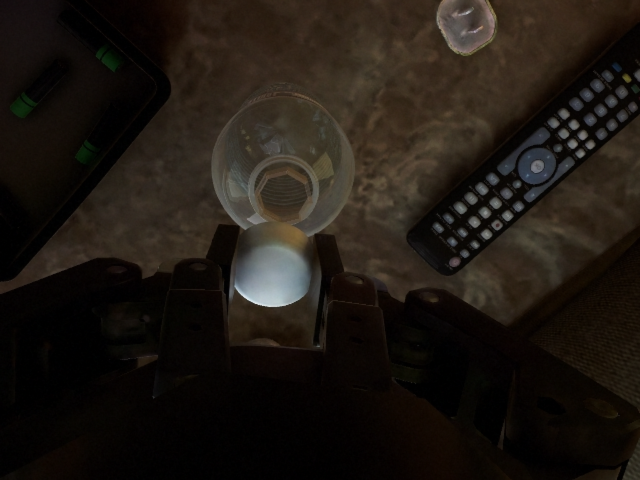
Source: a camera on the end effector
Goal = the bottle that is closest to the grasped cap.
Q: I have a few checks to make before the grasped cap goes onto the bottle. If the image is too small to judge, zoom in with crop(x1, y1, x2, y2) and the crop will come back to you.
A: crop(190, 110, 410, 330)
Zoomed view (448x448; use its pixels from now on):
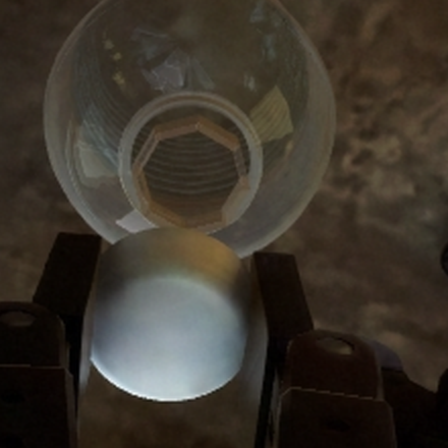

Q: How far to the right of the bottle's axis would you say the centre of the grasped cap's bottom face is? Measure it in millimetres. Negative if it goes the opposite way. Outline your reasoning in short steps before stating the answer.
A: Leading end at (170, 298), bottle at (191, 181)
Gap along the axis ≈ 31.0 mm
Pushed straight on, it lands at (173, 240)
Its miss has a component of 17.0 px to the left
Scale that way ≈ 5.49 px/mm
Offset = 17.0 / 5.49 = 3.1 mm
So: -3.1

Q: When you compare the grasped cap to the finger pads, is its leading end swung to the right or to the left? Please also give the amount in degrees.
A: 0 degrees

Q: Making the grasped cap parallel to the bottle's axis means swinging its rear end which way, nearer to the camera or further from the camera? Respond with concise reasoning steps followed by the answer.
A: Leading end at (170, 298)
10 mm back along its center line: (168, 335)
If it were straight, that would be at (169, 321)
The difference has a component of 15.3 px further from the camera
At about 6.15 px/mm, that's 15.3 / 6.15 = 2.5 mm
Its rear end leans asin(2.5 / 10) = 14° that way, so its leading end points nearer to the camera
So: Nearer

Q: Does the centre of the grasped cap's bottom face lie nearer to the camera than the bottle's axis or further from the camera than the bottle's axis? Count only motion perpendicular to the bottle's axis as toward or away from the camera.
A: Further
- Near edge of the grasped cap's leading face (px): (171, 225)
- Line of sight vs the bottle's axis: 14 degrees
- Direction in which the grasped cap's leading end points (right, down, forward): [-0.03, -0.54, 0.84]
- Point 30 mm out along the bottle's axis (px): (191, 229)
